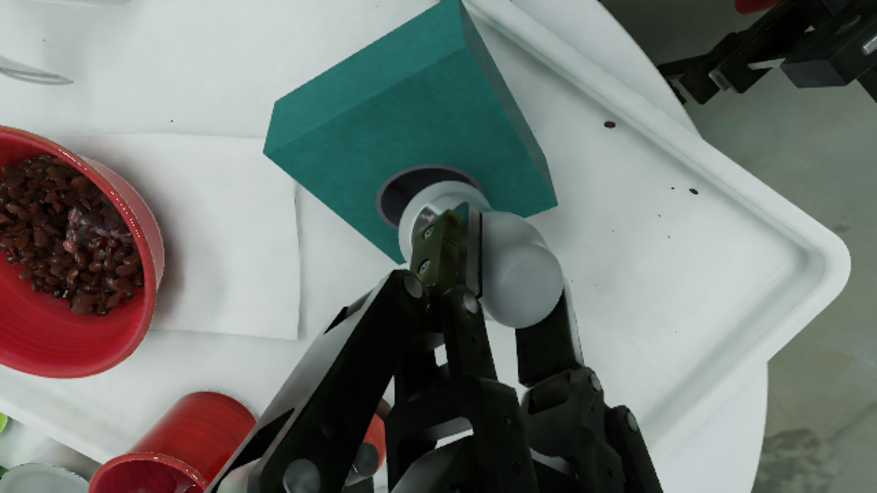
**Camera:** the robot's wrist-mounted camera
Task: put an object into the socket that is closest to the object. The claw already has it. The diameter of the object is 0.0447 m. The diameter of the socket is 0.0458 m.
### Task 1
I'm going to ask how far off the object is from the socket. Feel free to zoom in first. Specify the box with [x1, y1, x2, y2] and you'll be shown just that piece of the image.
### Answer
[260, 60, 660, 460]
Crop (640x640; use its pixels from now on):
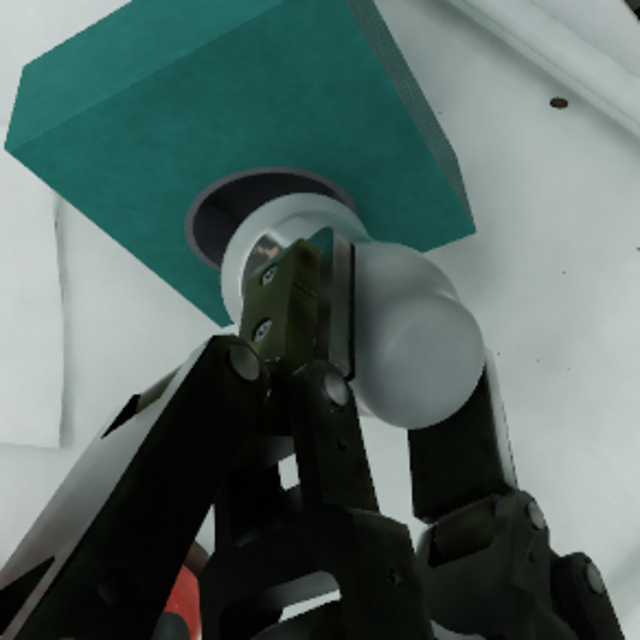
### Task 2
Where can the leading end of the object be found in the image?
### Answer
[297, 272]
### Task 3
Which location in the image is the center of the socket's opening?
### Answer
[271, 229]
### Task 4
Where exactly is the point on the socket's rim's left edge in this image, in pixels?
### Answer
[193, 234]
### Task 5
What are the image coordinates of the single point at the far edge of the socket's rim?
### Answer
[276, 277]
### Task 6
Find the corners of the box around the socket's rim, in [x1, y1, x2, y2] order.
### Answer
[193, 172, 350, 277]
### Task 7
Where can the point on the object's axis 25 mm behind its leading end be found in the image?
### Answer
[335, 299]
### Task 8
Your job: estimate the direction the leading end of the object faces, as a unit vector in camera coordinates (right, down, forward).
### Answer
[-0.36, -0.30, 0.88]
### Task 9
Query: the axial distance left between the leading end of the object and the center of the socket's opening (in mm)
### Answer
17
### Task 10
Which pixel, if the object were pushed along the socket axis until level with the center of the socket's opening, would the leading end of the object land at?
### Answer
[294, 227]
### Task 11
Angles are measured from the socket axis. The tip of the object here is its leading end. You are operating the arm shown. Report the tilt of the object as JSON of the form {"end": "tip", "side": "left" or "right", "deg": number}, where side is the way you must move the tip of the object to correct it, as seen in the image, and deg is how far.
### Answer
{"end": "tip", "side": "right", "deg": 20}
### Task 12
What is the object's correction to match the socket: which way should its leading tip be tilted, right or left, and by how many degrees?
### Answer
Right, 20 degrees
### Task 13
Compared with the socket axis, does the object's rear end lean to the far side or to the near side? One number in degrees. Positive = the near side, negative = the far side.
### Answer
34
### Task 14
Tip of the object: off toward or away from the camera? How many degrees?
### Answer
Away, 34°
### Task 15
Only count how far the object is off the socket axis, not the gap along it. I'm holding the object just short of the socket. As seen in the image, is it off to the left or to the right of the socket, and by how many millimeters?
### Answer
To the right, 6 mm
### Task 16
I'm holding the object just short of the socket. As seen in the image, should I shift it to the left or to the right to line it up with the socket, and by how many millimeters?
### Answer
To the left, 6 mm
